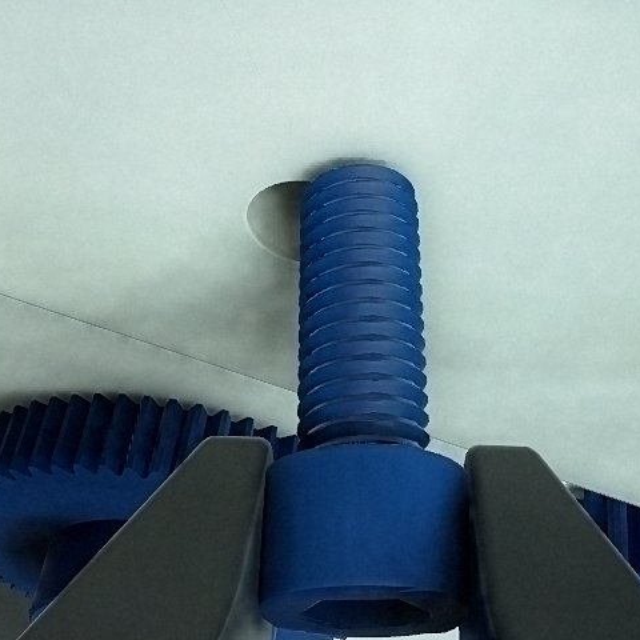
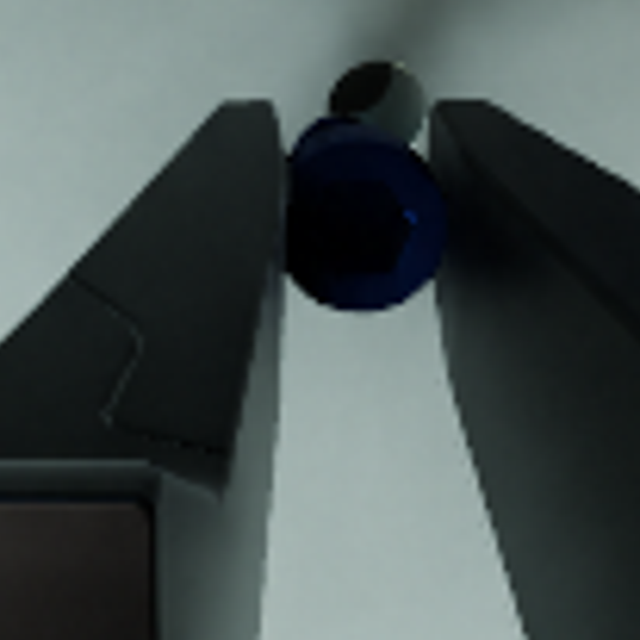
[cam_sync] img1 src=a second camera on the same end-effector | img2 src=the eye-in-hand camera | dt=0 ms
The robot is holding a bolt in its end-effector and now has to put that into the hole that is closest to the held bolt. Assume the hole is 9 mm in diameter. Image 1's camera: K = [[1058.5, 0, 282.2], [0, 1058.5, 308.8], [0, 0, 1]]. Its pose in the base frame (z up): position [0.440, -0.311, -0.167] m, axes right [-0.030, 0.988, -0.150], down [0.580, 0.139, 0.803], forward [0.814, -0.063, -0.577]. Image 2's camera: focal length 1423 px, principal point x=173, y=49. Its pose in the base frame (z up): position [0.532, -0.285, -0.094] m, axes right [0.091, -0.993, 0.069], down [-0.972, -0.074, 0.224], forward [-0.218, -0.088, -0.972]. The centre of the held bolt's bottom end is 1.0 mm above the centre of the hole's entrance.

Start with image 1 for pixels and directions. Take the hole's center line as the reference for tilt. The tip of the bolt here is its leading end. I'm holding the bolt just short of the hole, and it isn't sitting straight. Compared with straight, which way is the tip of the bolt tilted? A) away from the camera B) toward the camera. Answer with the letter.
B

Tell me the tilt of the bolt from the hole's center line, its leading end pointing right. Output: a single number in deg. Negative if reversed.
-8

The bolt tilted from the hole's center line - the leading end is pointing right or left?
left

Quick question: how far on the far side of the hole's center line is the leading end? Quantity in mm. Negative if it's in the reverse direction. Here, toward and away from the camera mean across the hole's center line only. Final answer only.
-5

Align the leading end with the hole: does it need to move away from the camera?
yes

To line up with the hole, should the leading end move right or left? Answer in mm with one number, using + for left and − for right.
3

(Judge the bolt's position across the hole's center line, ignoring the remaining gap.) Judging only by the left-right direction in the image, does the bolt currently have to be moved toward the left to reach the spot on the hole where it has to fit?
Yes
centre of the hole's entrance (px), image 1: x=308, y=225
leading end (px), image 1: x=358, y=199
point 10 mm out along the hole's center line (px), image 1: x=288, y=336
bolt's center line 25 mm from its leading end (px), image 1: x=365, y=556
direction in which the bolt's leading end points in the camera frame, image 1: [0.02, -0.88, 0.48]
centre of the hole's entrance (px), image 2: x=377, y=109
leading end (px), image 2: x=336, y=158
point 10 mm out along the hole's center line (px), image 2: x=402, y=141
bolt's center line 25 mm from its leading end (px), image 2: x=357, y=218
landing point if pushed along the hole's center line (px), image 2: x=334, y=155
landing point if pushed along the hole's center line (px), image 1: x=360, y=189

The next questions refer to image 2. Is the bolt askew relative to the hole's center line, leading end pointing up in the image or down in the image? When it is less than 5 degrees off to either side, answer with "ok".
down

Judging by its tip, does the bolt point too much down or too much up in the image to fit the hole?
down
